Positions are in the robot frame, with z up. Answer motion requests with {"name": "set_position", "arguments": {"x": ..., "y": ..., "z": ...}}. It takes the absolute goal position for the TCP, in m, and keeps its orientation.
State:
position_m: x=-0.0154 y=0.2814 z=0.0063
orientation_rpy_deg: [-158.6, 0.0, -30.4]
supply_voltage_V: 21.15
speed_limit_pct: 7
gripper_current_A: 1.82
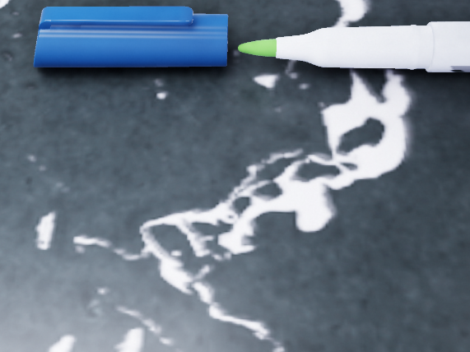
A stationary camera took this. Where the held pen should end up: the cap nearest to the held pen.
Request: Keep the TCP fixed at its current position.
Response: {"name": "set_position", "arguments": {"x": -0.0154, "y": 0.2814, "z": 0.0063}}
